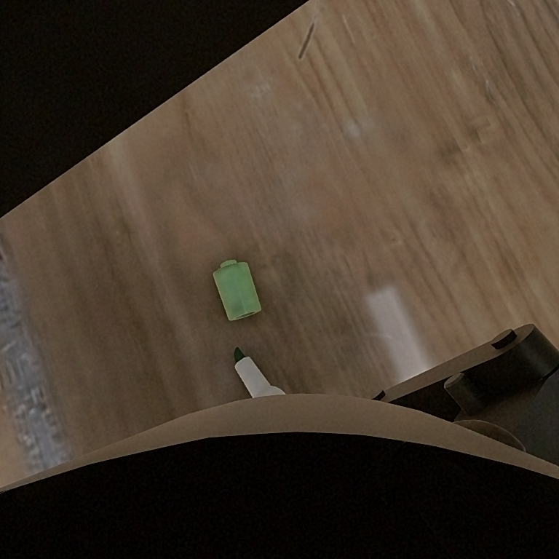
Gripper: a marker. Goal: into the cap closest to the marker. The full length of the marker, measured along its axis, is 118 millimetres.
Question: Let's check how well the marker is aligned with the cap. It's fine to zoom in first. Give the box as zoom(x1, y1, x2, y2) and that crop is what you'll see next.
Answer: zoom(160, 290, 300, 430)
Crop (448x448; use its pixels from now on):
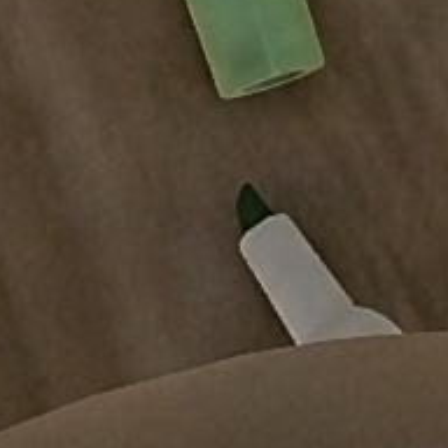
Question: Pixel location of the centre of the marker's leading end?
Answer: (240, 188)
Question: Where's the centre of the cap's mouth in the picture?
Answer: (273, 81)
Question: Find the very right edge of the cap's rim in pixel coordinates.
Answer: (305, 70)
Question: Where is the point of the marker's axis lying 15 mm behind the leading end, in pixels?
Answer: (298, 274)
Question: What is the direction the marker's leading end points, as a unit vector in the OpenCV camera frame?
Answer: [-0.57, -0.73, 0.37]
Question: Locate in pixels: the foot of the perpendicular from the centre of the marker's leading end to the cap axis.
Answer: (302, 167)
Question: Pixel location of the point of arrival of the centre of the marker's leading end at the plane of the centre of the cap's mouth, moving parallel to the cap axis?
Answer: (212, 101)
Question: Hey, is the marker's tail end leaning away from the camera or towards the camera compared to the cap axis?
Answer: Towards
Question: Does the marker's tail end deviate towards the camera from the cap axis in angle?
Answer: Yes
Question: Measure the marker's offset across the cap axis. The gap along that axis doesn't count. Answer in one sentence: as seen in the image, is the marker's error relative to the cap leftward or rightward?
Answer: Its error is leftward.
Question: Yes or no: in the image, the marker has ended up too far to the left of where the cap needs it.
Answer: Yes
